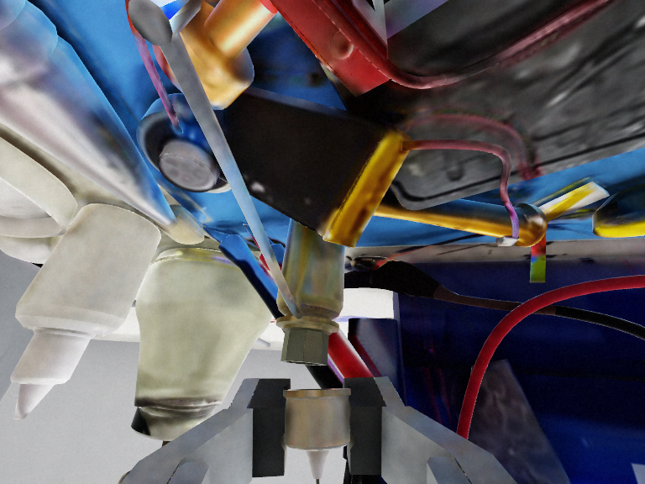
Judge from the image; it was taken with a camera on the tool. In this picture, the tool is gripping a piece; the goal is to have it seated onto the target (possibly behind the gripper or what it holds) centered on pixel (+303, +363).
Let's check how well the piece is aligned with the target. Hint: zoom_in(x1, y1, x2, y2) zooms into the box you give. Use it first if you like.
zoom_in(230, 294, 420, 484)
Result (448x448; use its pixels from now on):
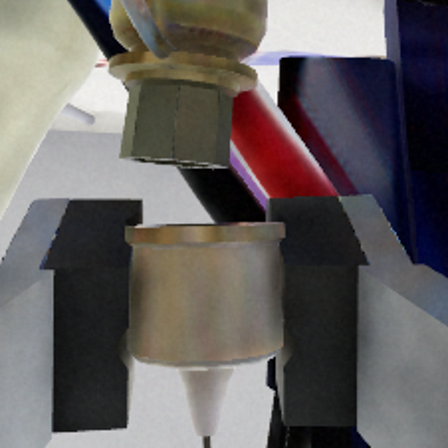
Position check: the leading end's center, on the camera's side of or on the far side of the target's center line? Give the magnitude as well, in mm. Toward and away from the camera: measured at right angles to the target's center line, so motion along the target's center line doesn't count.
Unclear from this view: probably between 9.0 mm to the camera's side and 7.0 mm to the far side. A closer look or another angle would help.
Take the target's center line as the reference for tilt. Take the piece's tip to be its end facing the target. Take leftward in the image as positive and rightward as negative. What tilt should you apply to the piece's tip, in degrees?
-5°
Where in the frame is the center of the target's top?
[174, 163]
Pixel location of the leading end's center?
[205, 224]
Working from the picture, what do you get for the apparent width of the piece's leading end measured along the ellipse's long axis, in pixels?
159 px
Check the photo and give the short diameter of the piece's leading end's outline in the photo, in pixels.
3 px
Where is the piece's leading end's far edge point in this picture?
[203, 223]
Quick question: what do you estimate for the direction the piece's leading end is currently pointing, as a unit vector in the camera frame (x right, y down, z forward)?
[-0.02, -0.87, 0.50]
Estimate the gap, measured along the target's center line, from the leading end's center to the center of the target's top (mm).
6.4 mm
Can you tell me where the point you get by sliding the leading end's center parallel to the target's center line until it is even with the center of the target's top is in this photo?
[209, 167]
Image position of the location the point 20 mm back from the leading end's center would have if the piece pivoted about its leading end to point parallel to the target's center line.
[189, 441]
